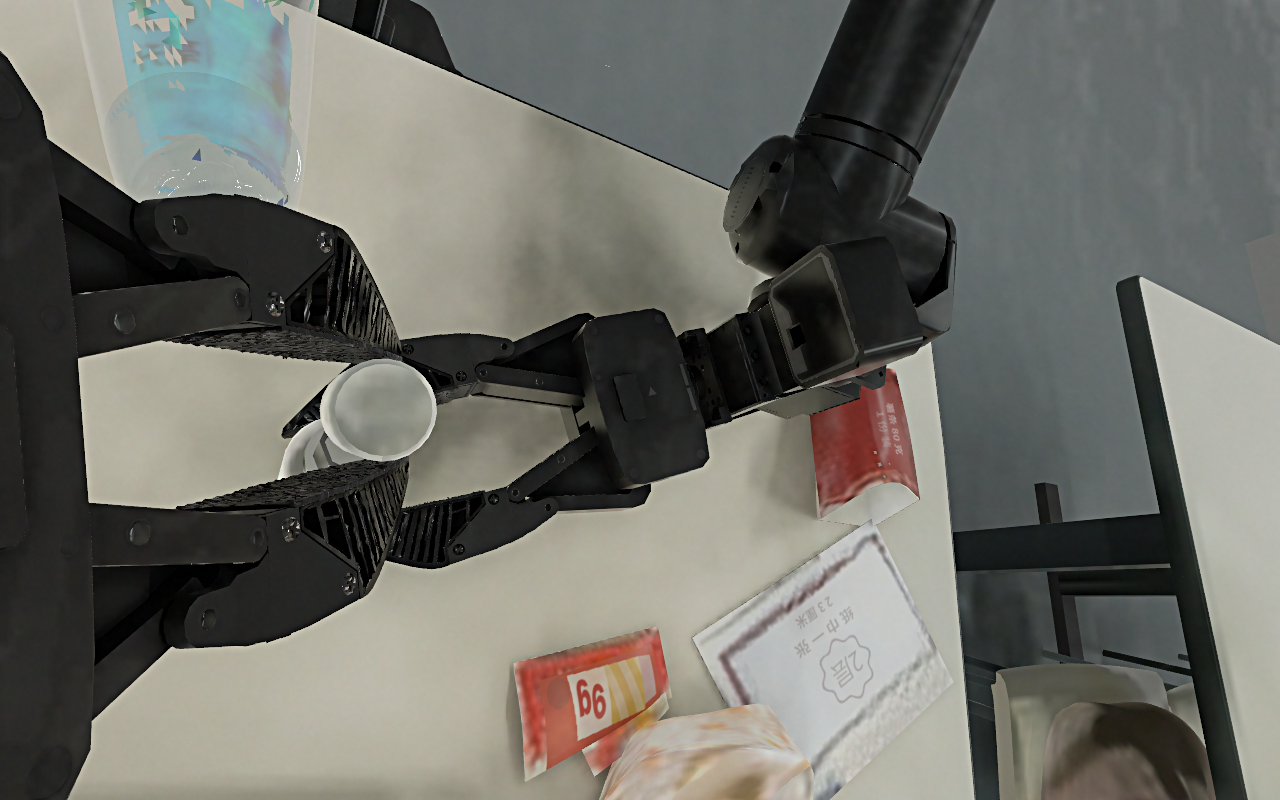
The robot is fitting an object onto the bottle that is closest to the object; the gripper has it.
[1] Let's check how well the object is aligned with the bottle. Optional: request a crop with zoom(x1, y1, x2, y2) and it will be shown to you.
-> zoom(270, 330, 460, 520)
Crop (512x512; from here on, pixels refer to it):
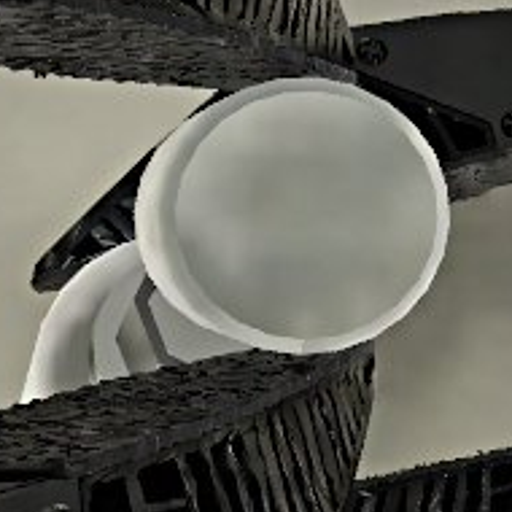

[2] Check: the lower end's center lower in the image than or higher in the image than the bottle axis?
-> Higher

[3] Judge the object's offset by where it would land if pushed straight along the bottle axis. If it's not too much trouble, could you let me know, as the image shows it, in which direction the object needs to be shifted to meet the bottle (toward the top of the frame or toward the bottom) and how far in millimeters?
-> Toward the bottom of the frame, 2.9 mm

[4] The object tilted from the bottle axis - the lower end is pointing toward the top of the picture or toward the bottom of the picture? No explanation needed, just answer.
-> Up

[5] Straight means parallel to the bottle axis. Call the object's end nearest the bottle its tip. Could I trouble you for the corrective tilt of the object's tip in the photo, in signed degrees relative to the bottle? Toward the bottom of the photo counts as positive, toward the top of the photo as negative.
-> +14°
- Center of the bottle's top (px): (231, 302)
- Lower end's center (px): (270, 217)
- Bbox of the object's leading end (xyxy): [134, 94, 398, 341]
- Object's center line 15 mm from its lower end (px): (292, 216)
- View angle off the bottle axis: 15 degrees
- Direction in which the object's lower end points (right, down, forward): [-0.50, 0.02, 0.87]
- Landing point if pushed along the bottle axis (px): (230, 279)
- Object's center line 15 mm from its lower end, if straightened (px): (294, 180)
